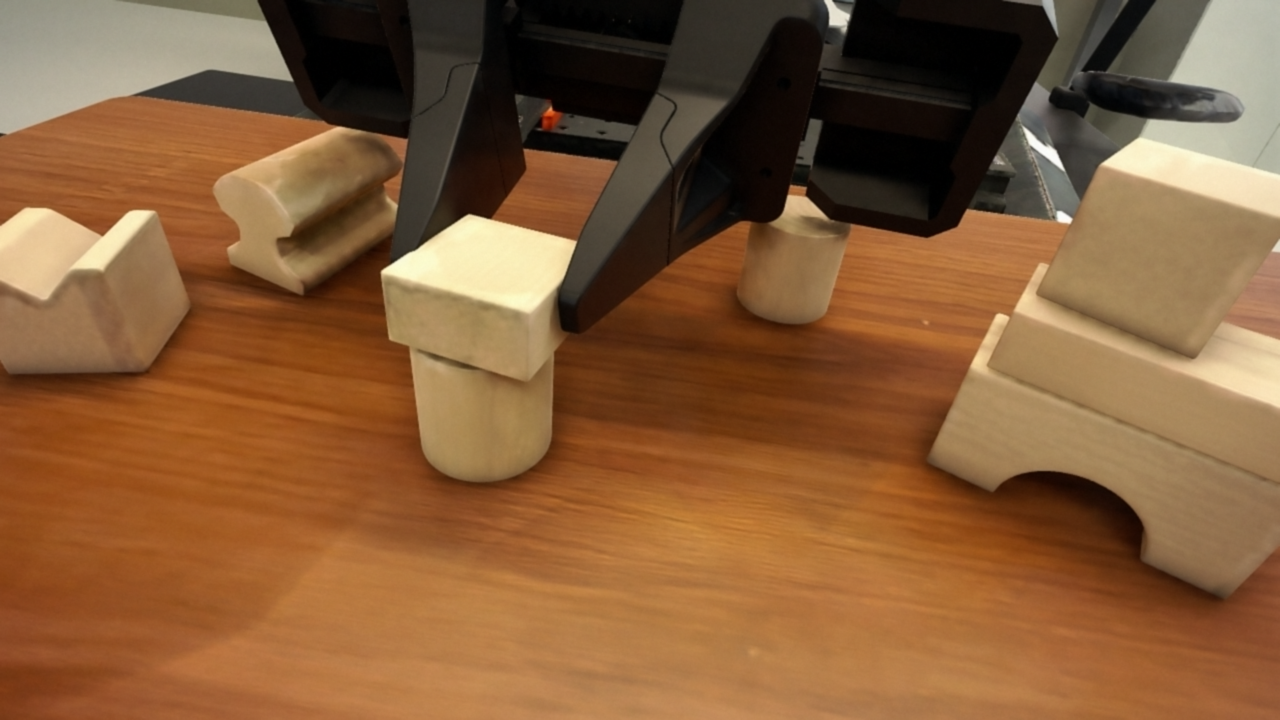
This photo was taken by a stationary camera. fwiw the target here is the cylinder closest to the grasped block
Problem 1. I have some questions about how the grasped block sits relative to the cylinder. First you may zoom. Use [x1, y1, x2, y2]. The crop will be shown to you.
[340, 170, 670, 500]
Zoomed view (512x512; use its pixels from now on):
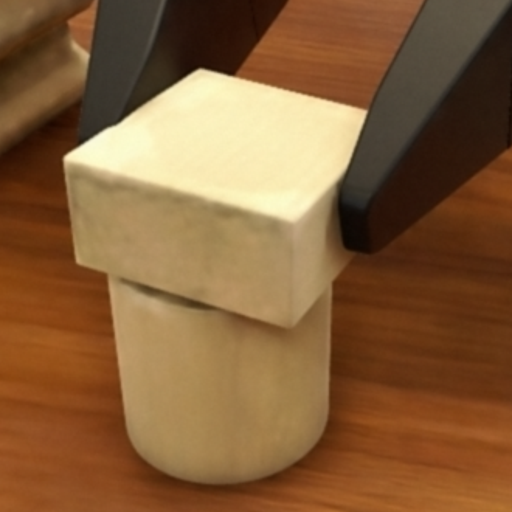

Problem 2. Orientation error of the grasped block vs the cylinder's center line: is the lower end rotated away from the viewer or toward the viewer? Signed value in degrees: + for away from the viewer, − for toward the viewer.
-1

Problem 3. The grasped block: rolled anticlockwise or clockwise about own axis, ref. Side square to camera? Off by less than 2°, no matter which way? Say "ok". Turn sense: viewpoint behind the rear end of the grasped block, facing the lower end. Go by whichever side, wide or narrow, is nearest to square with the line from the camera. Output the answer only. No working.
Clockwise

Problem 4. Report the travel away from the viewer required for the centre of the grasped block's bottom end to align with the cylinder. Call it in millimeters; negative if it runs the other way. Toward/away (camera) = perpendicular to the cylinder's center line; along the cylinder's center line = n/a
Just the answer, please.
3

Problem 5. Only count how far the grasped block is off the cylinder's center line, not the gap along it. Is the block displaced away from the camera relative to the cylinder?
No

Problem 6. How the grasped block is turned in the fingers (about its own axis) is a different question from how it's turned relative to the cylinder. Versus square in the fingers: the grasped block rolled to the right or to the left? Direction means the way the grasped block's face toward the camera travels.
Left

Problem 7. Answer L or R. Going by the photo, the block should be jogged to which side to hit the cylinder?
L

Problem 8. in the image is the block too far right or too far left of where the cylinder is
too far right
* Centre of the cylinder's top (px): (221, 242)
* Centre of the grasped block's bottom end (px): (242, 239)
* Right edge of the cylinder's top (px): (333, 238)
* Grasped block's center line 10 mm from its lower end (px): (240, 170)
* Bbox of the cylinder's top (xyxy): [105, 185, 332, 309]
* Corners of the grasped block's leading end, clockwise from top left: (74, 265), (202, 164), (390, 216), (291, 332)
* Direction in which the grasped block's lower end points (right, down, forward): [-0.10, 0.81, 0.57]
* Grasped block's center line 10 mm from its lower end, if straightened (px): (239, 171)
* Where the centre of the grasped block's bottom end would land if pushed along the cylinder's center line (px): (242, 252)
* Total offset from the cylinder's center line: 4 mm
